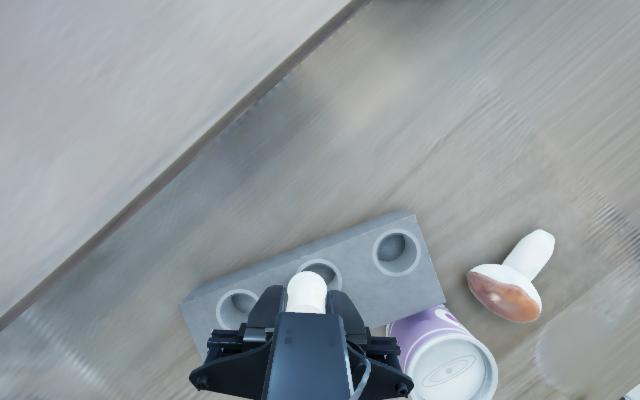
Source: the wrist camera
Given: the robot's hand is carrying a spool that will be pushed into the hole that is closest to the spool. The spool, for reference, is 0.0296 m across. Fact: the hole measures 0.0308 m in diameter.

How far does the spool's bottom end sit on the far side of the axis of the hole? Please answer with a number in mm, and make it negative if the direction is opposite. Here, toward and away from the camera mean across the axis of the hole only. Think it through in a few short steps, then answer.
Leading end at [307, 289], hole at [318, 282]
Gap along the axis ≈ 1.4 mm
Pushed straight in, it lands at [307, 288]
Its miss has a component of 6.6 px away from the camera
Scale that way ≈ 1.28 px/mm
Offset = 6.6 / 1.28 = 5.2 mm
So: 5.2
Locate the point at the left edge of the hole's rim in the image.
[297, 282]
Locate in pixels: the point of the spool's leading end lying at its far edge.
[306, 307]
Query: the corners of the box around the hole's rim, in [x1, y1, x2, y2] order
[297, 262, 338, 302]
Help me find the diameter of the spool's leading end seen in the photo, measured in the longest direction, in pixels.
39 px
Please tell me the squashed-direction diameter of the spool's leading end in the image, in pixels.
36 px
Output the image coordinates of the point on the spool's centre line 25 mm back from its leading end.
[305, 307]
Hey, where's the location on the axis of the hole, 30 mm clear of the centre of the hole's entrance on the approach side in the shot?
[318, 299]
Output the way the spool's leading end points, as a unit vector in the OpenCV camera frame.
[-0.01, -0.15, 0.99]
